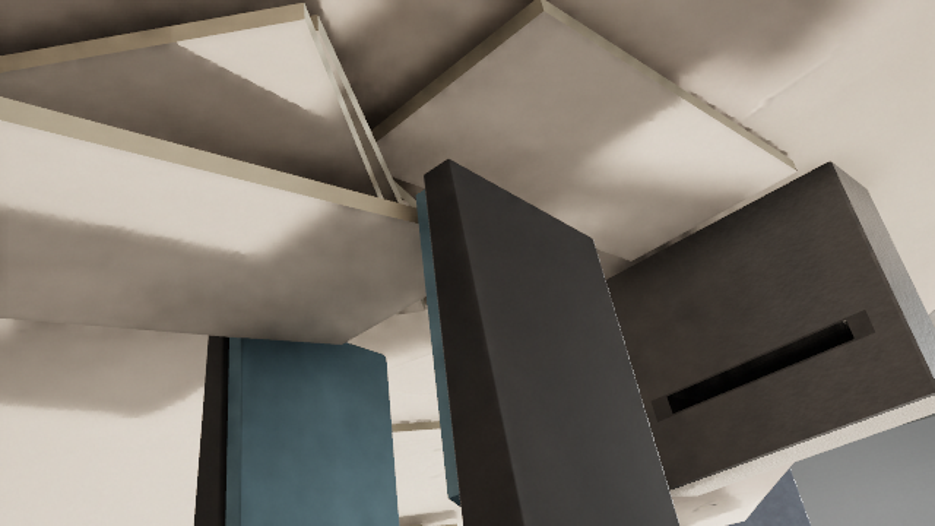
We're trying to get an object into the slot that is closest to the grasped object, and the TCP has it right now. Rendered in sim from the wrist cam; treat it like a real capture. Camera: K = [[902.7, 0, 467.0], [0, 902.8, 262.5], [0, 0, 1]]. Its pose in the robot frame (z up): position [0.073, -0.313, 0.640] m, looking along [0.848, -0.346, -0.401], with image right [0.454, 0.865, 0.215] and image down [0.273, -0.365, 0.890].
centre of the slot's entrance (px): [754, 369]
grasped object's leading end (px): [418, 293]
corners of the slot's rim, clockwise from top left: [666, 396], [846, 319], [854, 338], [672, 414]
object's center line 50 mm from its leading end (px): [104, 243]
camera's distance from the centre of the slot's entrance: 17.7 cm
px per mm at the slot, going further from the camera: 5.2
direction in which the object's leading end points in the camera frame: [0.62, 0.13, 0.77]
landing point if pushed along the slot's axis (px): [644, 342]
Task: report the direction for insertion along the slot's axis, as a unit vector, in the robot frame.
[0.97, 0.24, 0.00]
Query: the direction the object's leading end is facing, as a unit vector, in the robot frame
[0.97, 0.22, -0.06]
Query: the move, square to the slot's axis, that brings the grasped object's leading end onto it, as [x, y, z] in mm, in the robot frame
[-4.8, 19.2, 13.3]
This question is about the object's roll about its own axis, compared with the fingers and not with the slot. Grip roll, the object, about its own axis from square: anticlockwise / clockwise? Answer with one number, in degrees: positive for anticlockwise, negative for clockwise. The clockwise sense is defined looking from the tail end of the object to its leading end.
+1
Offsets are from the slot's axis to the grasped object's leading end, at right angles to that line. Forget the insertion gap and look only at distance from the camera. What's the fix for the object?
Move it toward the camera.
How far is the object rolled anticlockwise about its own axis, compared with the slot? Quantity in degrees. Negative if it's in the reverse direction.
-1
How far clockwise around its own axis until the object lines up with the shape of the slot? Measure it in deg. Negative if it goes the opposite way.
-1
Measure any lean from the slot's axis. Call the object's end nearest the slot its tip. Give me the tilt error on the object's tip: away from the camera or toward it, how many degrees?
Away from the camera, 3°
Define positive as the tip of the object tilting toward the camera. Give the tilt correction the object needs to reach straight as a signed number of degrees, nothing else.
3
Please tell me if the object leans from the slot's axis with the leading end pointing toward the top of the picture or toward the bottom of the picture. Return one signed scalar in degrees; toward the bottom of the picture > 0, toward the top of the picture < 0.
-2
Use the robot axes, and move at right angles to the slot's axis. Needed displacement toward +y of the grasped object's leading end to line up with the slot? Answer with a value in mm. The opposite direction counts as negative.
+19.2
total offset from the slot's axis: 23.9 mm
